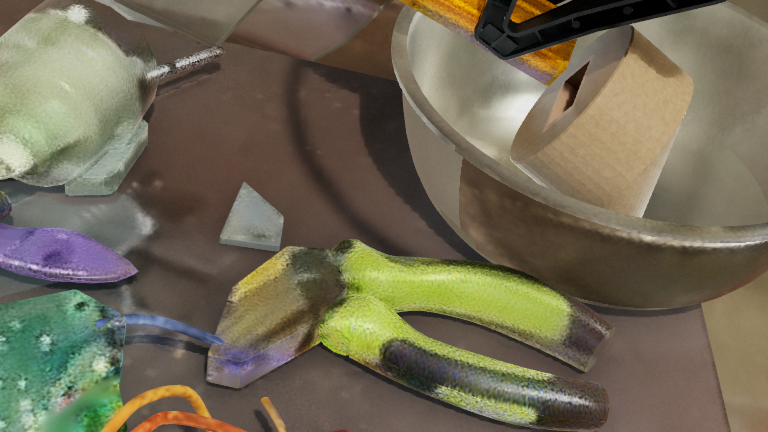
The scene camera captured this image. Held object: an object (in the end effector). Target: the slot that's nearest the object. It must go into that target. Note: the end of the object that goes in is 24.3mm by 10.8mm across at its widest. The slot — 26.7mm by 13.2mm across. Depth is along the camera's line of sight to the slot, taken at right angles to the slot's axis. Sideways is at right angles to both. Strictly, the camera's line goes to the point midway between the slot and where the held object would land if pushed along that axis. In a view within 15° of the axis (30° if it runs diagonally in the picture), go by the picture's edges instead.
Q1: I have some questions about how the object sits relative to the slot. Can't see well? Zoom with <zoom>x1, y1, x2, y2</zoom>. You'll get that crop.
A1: <zoom>450, 0, 650, 200</zoom>
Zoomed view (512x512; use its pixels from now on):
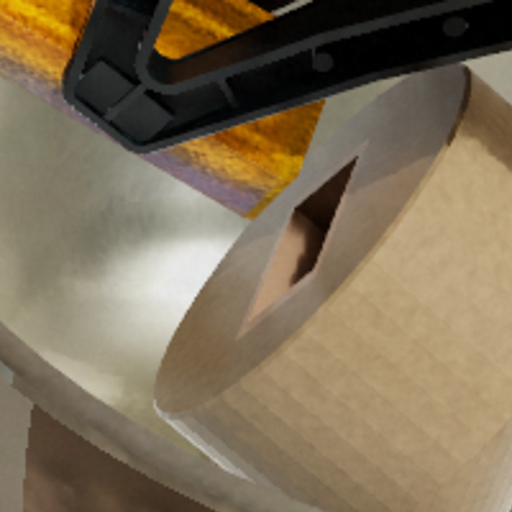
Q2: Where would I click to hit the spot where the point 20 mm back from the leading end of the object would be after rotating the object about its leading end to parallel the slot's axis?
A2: (190, 47)
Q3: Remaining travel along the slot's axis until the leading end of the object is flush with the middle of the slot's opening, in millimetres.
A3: 7.5 mm
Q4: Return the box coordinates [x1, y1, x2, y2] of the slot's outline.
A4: [247, 154, 358, 323]
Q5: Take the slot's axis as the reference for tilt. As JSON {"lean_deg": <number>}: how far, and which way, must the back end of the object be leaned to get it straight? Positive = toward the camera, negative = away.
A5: {"lean_deg": 3}
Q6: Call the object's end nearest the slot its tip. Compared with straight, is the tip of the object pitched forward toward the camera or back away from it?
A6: The tip is pitched forward toward the camera.
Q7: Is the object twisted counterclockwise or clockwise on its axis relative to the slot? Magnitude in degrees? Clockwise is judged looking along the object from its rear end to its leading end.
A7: clockwise, 14°
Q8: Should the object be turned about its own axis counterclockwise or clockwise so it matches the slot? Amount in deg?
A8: counterclockwise, 14°
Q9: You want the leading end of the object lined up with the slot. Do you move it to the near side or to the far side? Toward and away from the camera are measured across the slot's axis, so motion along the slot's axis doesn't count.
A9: near side
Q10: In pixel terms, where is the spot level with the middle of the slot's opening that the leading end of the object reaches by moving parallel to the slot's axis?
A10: (343, 179)
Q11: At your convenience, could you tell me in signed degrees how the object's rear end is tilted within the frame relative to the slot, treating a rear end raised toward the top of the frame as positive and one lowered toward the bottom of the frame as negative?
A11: -8°
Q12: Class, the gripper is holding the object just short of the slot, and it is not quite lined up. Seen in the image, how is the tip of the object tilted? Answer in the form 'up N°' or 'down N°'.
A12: up 8°
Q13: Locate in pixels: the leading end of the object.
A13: (302, 144)
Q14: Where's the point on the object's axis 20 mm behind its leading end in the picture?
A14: (175, 65)
